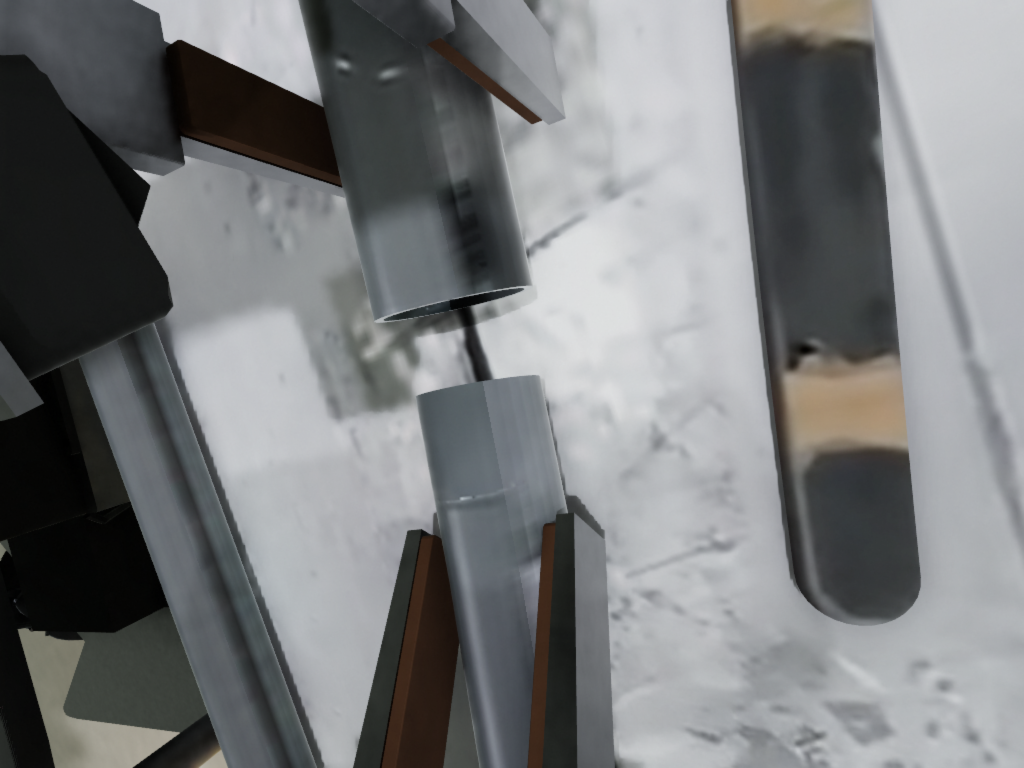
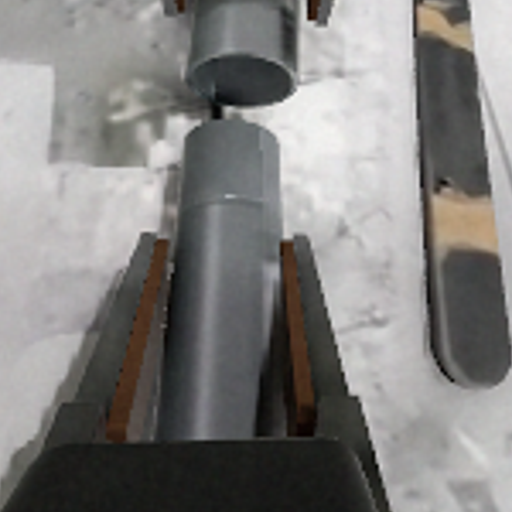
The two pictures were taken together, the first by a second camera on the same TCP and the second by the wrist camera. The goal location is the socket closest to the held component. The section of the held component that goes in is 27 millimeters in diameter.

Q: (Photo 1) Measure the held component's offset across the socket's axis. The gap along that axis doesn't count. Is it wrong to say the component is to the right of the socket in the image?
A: No

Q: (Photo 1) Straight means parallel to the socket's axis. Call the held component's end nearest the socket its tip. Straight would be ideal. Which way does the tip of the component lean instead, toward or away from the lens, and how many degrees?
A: Away from the lens, 8°

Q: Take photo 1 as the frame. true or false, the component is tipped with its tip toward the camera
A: false

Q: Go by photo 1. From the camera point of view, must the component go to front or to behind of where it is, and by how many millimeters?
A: To front, 5.3 mm

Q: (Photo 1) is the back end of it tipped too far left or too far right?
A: left

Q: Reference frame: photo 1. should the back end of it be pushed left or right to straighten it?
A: right
